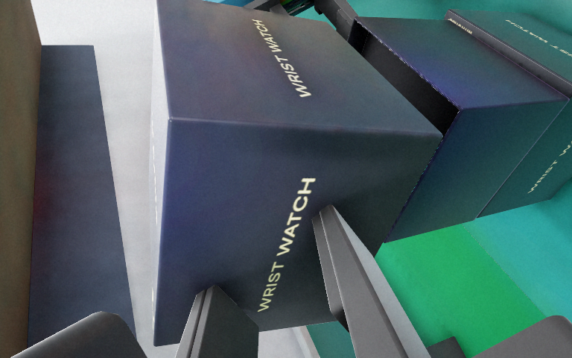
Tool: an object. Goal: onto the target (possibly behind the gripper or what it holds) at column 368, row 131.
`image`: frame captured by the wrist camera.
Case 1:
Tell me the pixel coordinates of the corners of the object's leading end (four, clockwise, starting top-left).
(327, 21), (445, 135), (338, 321), (280, 180)

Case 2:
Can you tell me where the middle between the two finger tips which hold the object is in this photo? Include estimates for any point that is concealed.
(283, 274)

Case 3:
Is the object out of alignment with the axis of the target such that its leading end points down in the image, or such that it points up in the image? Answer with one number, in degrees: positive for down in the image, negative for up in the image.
8

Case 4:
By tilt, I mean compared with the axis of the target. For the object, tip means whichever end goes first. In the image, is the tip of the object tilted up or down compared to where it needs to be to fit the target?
down

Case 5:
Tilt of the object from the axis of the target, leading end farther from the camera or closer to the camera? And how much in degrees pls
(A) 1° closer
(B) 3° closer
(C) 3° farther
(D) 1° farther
B

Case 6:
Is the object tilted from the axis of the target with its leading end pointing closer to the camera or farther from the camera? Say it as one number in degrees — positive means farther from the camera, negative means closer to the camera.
-3

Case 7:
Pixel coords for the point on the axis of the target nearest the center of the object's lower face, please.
(299, 138)

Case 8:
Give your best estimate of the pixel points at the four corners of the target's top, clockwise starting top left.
(353, 14), (464, 108), (383, 245), (314, 143)

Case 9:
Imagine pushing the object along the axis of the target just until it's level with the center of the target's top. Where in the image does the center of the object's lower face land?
(408, 155)

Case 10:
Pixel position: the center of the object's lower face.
(332, 166)

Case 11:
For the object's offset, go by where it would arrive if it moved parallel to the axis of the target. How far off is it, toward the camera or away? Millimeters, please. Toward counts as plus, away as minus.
+29 mm

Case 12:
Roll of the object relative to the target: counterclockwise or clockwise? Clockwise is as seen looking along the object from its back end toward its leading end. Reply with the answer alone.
counterclockwise

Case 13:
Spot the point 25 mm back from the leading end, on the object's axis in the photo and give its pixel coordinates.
(278, 164)

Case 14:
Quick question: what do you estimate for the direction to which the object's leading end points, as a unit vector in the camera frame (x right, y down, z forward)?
[0.93, 0.01, 0.36]
